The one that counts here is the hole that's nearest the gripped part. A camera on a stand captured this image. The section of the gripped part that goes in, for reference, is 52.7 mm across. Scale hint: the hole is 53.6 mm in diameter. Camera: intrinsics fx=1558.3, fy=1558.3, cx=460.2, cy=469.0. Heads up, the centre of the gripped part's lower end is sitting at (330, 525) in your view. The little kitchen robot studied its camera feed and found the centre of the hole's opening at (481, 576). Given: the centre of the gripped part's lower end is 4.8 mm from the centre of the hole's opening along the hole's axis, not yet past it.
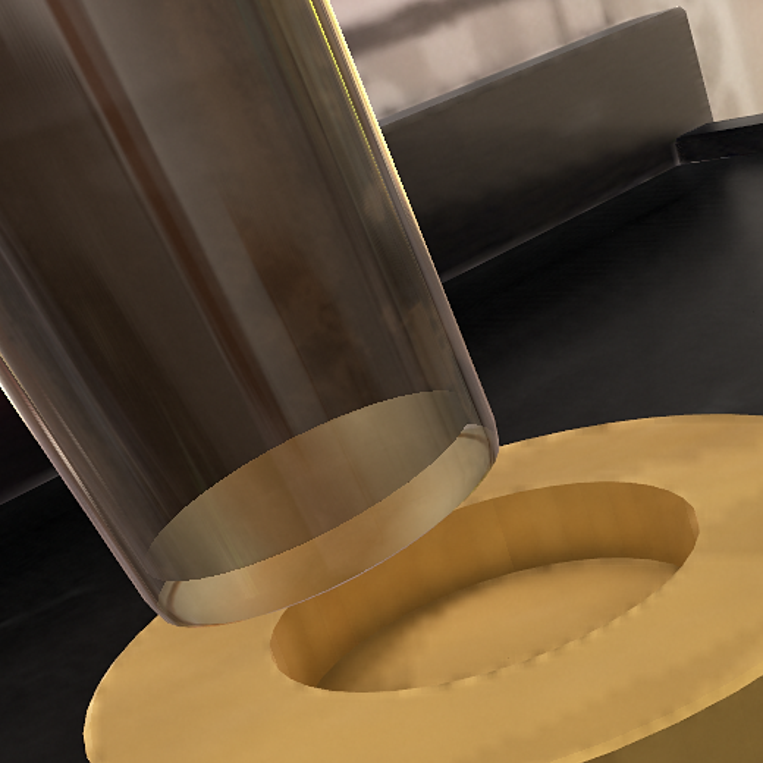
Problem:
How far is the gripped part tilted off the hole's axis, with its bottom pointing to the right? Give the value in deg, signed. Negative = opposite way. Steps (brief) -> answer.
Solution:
Bottom at (330, 525)
50 mm back along its center line: (151, 184)
If it were straight, that would be at (201, 163)
The difference has a component of 54.2 px to the left
At about 8.11 px/mm, that's 54.2 / 8.11 = 6.7 mm
Its top leans asin(6.7 / 50) = 8° that way, so its bottom points to the right
Answer: 8
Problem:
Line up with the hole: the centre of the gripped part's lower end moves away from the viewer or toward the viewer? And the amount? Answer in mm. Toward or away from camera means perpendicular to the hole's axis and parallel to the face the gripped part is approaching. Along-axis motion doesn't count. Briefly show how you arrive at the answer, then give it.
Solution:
Bottom at (330, 525), hole at (481, 576)
Gap along the axis ≈ 4.8 mm
Pushed straight in, it lands at (341, 556)
Its miss has a component of 63.8 px away from the viewer
Scale that way ≈ 2.7 px/mm
Offset = 63.8 / 2.7 = 23.6 mm
Answer: 23.6 mm toward
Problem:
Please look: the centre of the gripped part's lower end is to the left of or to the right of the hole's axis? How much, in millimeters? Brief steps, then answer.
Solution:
Bottom at (330, 525), hole at (481, 576)
Gap along the axis ≈ 4.8 mm
Pushed straight in, it lands at (341, 556)
Its miss has a component of 125.3 px to the left
Scale that way ≈ 7.85 px/mm
Offset = 125.3 / 7.85 = 16.0 mm
Answer: 16.0 mm left
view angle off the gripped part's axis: 72°
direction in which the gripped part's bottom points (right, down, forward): [0.42, 0.85, 0.31]
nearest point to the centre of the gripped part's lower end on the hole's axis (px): (469, 541)
